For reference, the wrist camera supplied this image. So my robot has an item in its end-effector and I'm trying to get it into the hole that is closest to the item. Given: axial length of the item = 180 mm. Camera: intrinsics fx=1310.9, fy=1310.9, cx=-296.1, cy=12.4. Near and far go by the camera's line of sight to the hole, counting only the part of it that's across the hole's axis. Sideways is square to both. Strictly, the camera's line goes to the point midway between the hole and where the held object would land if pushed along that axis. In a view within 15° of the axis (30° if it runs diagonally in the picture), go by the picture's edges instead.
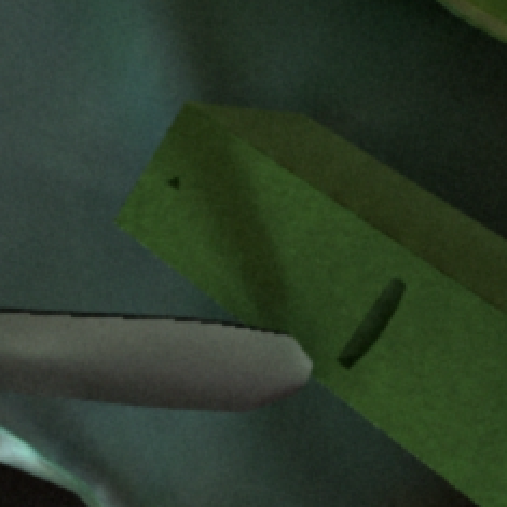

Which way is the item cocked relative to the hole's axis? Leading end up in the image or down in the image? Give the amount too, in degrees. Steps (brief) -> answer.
Leading end at (302, 378)
50 mm back along its center line: (76, 349)
If it were straight, that would be at (134, 413)
The difference has a component of 74.3 px up in the image
At about 8.16 px/mm, that's 74.3 / 8.16 = 9.1 mm
Its tail end leans asin(9.1 / 50) = 10° that way, so its leading end points down in the image
Answer: 10° down

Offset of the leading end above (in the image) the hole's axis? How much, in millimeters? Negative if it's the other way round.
-5.7

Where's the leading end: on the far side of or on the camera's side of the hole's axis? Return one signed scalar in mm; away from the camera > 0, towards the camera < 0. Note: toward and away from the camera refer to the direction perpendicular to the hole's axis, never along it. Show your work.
Leading end at (302, 378), hole at (373, 325)
Gap along the axis ≈ 3.3 mm
Pushed straight in, it lands at (311, 376)
Its miss has a component of 75.5 px away from the camera
Scale that way ≈ 6.6 px/mm
Offset = 75.5 / 6.6 = 11.4 mm
Answer: +11.4

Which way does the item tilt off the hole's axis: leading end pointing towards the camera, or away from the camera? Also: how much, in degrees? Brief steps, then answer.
If it were straight, the item would be seen about 24° from end-on
It's seen about 33° from end-on
Its tail end leans 33 - 24 = 9° away from the camera, so its leading end points towards the camera
Answer: 9° towards
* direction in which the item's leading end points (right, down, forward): [0.83, 0.22, 0.51]
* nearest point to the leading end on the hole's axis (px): (364, 326)
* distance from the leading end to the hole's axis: 12.8 mm
